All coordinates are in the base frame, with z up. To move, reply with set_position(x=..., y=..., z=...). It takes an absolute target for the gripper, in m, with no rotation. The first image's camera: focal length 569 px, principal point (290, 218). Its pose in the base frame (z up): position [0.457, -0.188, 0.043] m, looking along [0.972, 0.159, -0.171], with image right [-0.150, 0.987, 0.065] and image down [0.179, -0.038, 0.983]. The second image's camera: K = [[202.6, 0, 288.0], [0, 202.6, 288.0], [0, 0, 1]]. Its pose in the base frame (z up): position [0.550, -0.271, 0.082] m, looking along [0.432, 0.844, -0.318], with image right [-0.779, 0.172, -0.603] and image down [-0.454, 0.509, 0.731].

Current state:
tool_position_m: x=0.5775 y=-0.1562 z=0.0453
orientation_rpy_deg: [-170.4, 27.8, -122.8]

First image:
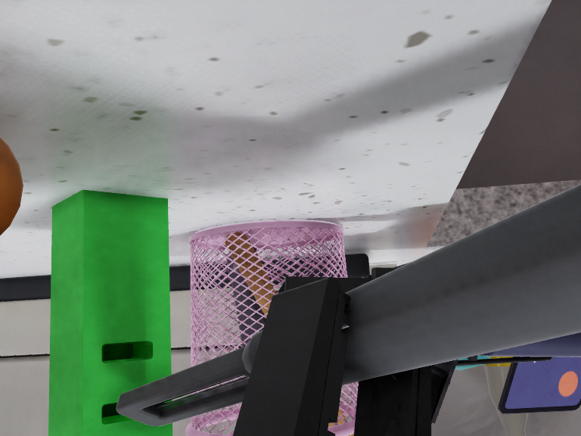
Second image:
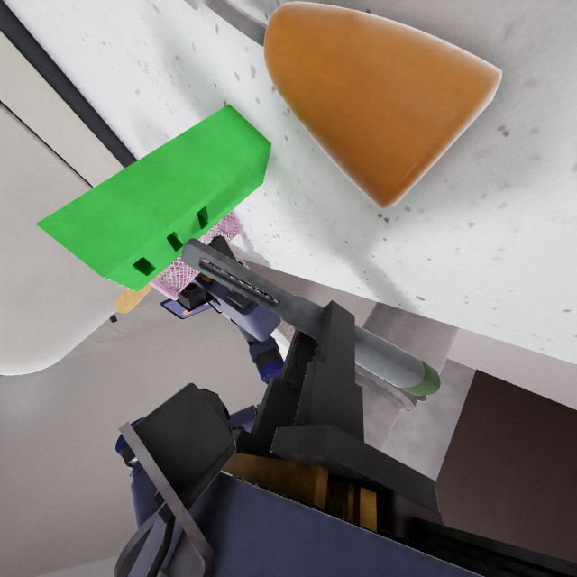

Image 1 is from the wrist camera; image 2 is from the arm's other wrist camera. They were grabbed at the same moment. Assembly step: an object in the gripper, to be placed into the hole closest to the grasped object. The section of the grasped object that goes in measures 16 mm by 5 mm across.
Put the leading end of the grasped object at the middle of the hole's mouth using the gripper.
set_position(x=0.5817, y=-0.1587, z=0.0453)
